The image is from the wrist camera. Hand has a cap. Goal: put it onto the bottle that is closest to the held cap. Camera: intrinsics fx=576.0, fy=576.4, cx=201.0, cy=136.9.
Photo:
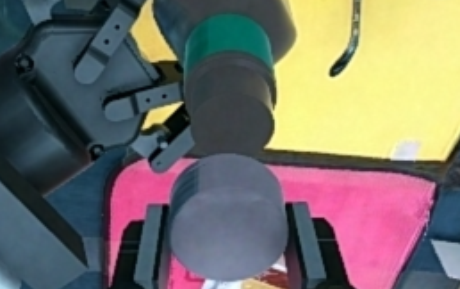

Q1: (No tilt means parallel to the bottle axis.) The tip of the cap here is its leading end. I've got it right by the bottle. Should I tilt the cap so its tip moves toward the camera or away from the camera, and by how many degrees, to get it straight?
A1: Tip toward the camera, 7°
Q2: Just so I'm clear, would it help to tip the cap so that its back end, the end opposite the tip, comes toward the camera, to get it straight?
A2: No
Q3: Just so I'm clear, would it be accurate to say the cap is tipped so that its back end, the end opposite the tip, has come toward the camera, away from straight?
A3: Yes
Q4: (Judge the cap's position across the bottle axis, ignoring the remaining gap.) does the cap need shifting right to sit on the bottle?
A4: yes
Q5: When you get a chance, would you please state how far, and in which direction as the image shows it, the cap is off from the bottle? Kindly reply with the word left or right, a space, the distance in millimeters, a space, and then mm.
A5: left 4 mm
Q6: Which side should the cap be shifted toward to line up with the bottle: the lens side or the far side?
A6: the lens side
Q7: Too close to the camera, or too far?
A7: Too far.
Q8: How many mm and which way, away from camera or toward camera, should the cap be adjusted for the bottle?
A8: 10 mm toward the camera.
